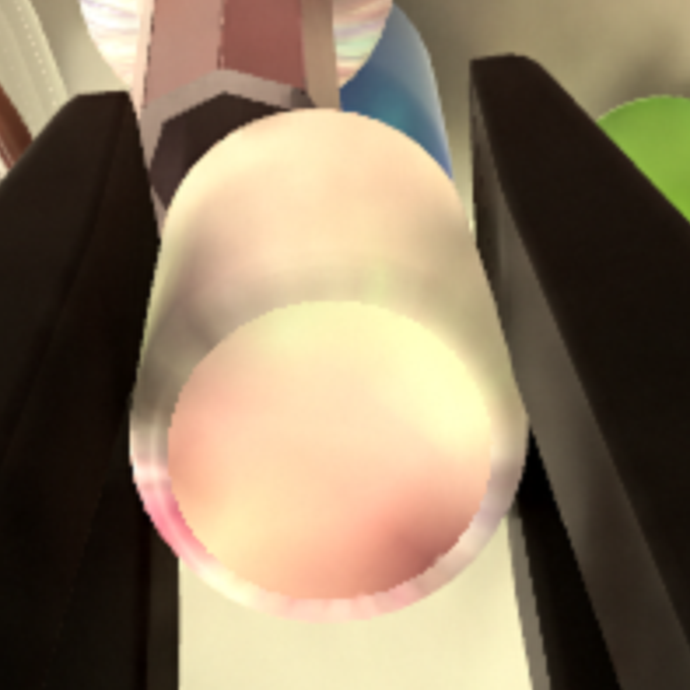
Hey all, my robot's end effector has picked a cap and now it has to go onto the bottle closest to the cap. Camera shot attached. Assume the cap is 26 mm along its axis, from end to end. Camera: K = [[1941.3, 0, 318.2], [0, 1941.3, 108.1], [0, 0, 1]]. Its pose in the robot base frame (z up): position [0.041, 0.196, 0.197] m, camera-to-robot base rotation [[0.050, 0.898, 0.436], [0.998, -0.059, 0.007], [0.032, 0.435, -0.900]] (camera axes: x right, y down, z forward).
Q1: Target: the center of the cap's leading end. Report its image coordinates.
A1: [315, 252]
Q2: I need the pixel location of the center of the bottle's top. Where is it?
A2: [232, 170]
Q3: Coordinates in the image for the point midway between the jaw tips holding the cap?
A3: [310, 171]
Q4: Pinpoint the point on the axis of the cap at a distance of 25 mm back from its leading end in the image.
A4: [329, 443]
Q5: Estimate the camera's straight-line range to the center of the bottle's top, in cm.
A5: 11.0 cm
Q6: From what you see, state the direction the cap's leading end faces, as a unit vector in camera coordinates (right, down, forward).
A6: [-0.02, -0.25, 0.97]
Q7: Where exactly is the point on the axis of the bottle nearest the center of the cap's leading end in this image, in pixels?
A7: [231, 220]
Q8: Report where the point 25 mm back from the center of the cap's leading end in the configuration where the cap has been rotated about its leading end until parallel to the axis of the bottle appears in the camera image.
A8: [333, 545]
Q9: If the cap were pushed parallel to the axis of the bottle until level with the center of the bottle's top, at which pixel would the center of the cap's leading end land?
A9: [312, 201]
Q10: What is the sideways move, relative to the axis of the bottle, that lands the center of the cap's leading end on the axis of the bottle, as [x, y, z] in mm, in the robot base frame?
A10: [-2.3, -4.4, 0.0]
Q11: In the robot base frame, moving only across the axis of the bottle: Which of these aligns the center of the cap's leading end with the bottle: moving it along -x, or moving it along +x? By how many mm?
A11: -x, 2.3 mm
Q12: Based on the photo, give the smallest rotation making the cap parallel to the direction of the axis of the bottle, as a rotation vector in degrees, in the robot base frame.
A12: [0, 11, 0]
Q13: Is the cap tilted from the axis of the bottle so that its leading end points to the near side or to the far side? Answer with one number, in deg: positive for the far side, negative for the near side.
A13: 11
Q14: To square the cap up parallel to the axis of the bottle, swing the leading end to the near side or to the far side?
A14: Near side
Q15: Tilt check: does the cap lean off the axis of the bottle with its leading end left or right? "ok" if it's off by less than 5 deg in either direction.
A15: ok
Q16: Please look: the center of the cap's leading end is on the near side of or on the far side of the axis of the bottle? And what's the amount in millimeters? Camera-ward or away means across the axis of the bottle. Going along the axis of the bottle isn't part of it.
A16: Far side, 2.1 mm
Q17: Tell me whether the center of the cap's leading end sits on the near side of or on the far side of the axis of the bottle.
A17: Far side
